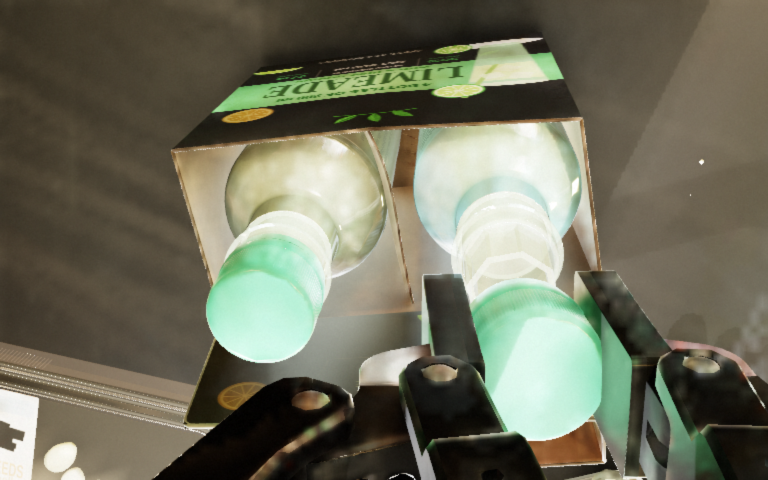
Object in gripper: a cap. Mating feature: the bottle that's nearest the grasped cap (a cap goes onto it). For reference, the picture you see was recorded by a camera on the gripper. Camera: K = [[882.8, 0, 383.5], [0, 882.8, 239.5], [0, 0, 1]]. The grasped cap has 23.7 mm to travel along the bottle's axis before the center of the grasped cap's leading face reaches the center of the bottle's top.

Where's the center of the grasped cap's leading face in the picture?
(520, 338)
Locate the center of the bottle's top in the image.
(512, 293)
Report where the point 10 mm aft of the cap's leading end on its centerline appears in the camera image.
(529, 357)
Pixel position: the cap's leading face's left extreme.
(458, 349)
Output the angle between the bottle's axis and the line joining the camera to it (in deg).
27
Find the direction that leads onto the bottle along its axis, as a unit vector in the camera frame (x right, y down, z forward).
[0.07, -0.39, 0.92]
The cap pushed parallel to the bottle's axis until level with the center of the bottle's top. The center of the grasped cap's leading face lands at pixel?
(512, 285)
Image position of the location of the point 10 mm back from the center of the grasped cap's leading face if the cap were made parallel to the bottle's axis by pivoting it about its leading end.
(524, 365)
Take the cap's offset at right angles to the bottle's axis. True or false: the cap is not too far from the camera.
True
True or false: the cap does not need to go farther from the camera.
False
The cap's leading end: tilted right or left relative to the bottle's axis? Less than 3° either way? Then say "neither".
left
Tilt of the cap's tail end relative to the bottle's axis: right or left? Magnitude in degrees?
6° right
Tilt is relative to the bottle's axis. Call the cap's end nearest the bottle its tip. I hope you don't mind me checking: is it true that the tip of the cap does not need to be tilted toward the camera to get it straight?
No
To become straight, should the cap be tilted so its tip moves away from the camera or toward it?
It should be tilted so its tip moves toward the camera.
